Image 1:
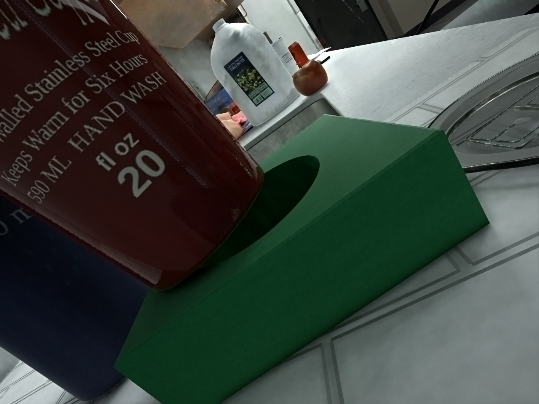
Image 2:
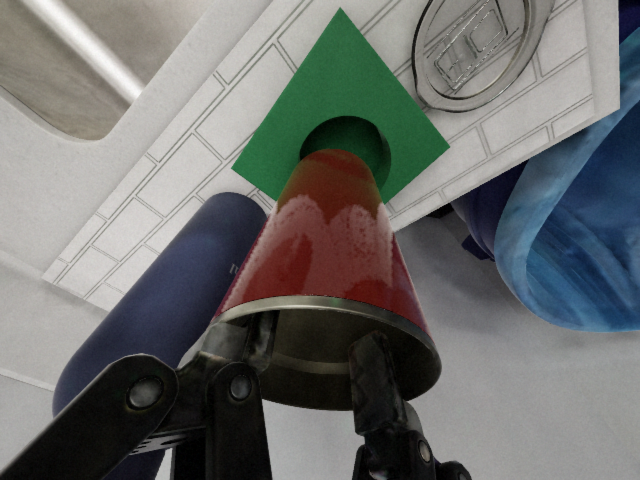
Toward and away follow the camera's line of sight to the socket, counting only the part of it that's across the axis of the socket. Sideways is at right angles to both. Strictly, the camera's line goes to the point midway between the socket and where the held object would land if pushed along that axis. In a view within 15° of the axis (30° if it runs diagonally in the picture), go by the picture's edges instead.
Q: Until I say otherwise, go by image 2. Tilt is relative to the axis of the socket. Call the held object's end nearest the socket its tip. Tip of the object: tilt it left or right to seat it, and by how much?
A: Left by 5.8°
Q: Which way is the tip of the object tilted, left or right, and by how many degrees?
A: Right, 5.8 degrees
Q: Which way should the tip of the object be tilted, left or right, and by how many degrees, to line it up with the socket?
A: Left, 5.8 degrees
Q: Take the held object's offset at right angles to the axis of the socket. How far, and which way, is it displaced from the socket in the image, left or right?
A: 13.2 mm left
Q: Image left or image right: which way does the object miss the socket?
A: Image left
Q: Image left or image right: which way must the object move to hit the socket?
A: Image right
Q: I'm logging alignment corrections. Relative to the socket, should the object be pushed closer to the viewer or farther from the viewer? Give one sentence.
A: It should be pushed closer to the viewer.
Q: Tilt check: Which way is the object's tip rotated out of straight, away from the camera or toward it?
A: The tip is rotated 4.0° toward the camera.
